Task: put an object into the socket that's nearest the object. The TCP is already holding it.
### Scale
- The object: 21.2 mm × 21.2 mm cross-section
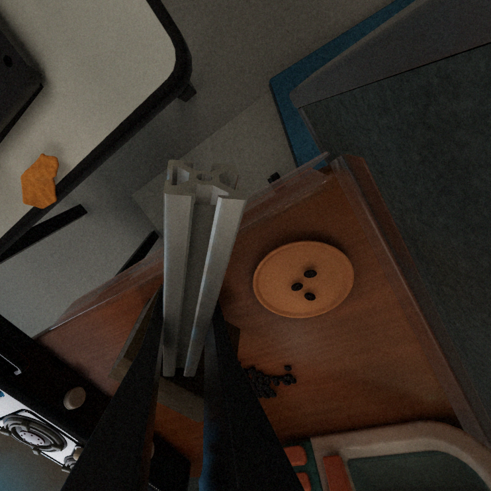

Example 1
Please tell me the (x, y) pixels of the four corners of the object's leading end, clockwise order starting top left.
(165, 343), (194, 344), (195, 376), (162, 376)
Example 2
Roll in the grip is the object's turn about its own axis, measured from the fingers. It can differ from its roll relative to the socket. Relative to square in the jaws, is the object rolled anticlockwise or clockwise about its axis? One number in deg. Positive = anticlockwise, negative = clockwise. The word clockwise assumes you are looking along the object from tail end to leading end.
0
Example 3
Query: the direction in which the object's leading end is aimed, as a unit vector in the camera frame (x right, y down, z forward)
[-0.09, 0.73, 0.68]
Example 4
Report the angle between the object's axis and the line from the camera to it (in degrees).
20°
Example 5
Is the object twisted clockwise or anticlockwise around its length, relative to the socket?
Anticlockwise
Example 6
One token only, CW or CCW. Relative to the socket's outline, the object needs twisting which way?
CW
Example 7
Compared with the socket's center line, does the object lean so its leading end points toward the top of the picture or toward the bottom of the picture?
Down
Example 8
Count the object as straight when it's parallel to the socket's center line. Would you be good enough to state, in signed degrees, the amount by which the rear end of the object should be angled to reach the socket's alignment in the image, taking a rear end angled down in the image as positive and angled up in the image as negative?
+2°
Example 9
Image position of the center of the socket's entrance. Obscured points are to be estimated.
(178, 356)
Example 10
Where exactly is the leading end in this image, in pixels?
(179, 359)
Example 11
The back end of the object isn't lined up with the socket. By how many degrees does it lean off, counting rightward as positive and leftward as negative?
-21°
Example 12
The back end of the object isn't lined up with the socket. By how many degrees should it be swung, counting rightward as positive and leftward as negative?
+21°
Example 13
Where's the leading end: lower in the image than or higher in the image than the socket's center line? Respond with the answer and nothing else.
Lower
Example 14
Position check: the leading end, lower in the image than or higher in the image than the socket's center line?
Lower
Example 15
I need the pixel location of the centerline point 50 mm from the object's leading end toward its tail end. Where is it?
(184, 323)
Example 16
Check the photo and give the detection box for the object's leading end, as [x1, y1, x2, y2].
[162, 343, 195, 376]
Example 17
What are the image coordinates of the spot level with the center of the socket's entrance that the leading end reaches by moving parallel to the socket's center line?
(176, 361)
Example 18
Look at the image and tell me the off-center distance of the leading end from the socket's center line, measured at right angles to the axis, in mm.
4.6 mm
